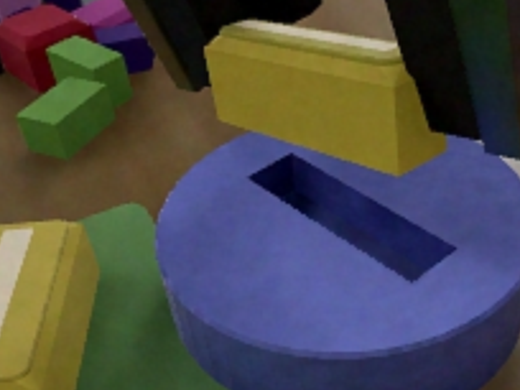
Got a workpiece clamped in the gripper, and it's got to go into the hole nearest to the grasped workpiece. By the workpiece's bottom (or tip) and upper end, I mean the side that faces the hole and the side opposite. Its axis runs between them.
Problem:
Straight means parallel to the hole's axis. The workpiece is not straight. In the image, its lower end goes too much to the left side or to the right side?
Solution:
right
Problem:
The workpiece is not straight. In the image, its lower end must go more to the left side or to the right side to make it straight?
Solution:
left
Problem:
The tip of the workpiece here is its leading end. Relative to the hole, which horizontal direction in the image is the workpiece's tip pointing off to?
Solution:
Right
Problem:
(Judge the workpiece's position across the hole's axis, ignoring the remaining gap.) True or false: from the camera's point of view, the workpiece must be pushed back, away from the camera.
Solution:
True
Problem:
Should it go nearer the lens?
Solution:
No
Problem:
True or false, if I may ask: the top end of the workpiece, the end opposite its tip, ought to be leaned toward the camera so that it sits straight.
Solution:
True
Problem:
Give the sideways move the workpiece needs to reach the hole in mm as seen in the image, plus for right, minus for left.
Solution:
+2.5 mm
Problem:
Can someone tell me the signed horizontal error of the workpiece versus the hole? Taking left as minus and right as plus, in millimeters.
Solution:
-2.5 mm
